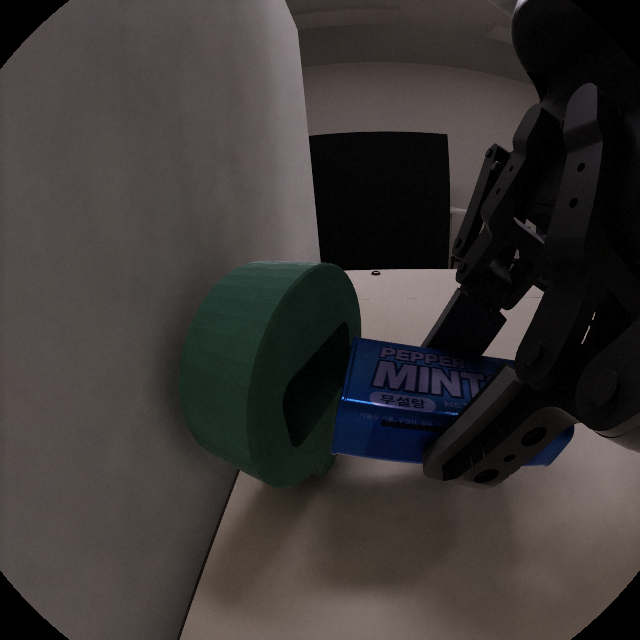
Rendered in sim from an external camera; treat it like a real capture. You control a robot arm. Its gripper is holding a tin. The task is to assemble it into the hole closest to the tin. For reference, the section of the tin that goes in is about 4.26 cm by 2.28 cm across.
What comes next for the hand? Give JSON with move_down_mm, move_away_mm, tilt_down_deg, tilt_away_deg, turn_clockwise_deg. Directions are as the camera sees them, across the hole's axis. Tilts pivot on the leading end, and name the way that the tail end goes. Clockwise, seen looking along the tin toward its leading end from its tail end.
{"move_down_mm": -1.5, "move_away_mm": -1.8, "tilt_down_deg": 3, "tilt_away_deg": -16, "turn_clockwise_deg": -1}
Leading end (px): (343, 389)
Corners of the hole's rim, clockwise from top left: (348, 315), (350, 372), (294, 455), (279, 392)
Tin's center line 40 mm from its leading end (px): (458, 406)
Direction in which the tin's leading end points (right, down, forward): [-0.98, -0.15, 0.16]
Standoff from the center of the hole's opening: 7 mm
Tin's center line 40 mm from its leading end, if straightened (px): (466, 414)
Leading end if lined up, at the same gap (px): (342, 384)
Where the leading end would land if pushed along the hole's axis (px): (324, 385)
